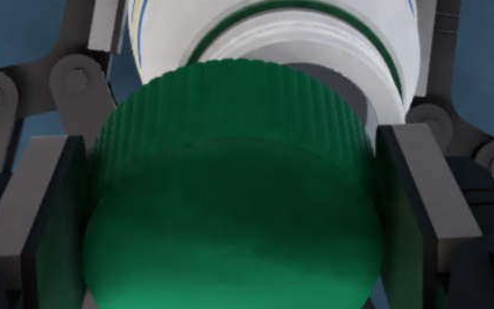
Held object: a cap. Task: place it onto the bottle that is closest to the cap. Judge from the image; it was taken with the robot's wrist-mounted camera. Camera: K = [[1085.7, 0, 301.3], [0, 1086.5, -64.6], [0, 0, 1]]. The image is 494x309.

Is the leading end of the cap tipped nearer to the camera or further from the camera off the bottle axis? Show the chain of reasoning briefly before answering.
If it were straight, the cap would be seen about 24° from end-on
It's seen about 39° from end-on
Its tail end leans 39 - 24 = 15° further from the camera, so its leading end points nearer to the camera
=> Nearer
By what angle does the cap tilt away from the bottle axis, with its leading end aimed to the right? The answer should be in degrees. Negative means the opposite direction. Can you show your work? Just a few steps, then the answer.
Leading end at (232, 177)
10 mm back along its center line: (233, 224)
If it were straight, that would be at (233, 208)
The difference has a component of 1.8 px to the left
At about 7.28 px/mm, that's 1.8 / 7.28 = 0.2 mm
Its tail end leans asin(0.2 / 10) = 1° that way, so its leading end points to the right
=> 1
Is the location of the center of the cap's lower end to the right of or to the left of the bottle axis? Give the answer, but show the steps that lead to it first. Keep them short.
Leading end at (232, 177), bottle at (296, 143)
Gap along the axis ≈ 8.2 mm
Pushed straight on, it lands at (232, 155)
Its miss has a component of 65.1 px to the left
Scale that way ≈ 6.51 px/mm
Offset = 65.1 / 6.51 = 10.0 mm
=> Left
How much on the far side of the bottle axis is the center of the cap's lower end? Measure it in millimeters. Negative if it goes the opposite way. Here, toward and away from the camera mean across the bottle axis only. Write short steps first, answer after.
Leading end at (232, 177), bottle at (296, 143)
Gap along the axis ≈ 8.2 mm
Pushed straight on, it lands at (232, 155)
Its miss has a component of 4.3 px further from the camera
Scale that way ≈ 6.09 px/mm
Offset = 4.3 / 6.09 = 0.7 mm
=> 0.7
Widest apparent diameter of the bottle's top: 222 px
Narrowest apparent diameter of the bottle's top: 206 px
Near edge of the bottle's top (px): (285, 36)
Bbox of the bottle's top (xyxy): [184, 36, 405, 245]
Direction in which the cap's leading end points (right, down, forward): [-0.07, -0.45, 0.89]
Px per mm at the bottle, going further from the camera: 6.1
